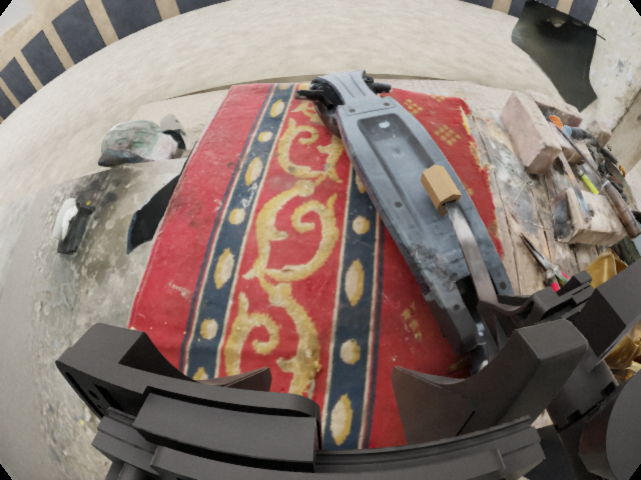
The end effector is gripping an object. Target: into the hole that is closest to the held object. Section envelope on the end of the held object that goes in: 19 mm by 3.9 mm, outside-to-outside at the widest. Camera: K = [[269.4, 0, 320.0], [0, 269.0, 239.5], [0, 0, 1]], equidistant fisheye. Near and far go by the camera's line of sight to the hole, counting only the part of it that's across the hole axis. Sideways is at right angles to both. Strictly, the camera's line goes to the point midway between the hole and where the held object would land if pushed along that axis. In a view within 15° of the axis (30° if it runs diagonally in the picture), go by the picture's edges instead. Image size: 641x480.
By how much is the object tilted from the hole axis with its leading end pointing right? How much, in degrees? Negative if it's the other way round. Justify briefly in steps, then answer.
Leading end at [449, 202]
50 mm back along its center line: [465, 238]
If it were straight, that would be at [469, 237]
The difference has a component of 3.5 px left
At about 0.84 px/mm, that's 3.5 / 0.84 = 4.2 mm
Its tail end leans asin(4.2 / 50) = 5° that way, so its leading end points right
Final answer: 5
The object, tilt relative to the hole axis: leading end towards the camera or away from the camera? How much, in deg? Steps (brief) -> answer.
If it were straight, the object would be seen about 68° from end-on
It's seen about 63° from end-on
Its tail end leans 68 - 63 = 5° towards the camera, so its leading end points away from the camera
Final answer: away, 5°
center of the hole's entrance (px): [449, 202]
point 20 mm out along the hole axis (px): [456, 215]
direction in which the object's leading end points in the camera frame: [-0.16, -0.87, 0.46]
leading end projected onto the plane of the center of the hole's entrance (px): [449, 202]
